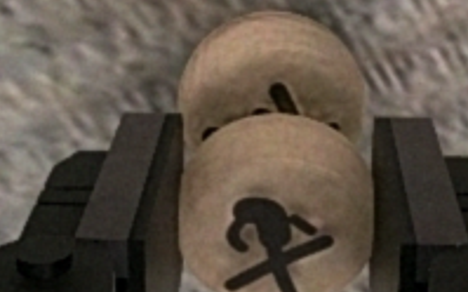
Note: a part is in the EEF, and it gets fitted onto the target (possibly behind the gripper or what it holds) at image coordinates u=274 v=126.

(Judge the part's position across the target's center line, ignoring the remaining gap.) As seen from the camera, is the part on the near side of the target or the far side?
far
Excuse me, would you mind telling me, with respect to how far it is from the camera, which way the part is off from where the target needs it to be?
Too far from the camera
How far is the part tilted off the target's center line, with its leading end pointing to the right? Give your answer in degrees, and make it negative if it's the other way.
5
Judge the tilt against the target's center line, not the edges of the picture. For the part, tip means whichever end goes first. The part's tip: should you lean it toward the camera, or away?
away
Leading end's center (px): (277, 185)
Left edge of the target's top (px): (183, 137)
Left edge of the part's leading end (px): (183, 191)
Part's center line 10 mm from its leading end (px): (276, 238)
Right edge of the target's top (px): (364, 116)
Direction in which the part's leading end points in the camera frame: [-0.02, -0.54, 0.84]
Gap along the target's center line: 8 mm
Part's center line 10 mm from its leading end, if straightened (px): (283, 234)
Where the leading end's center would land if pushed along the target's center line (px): (273, 148)
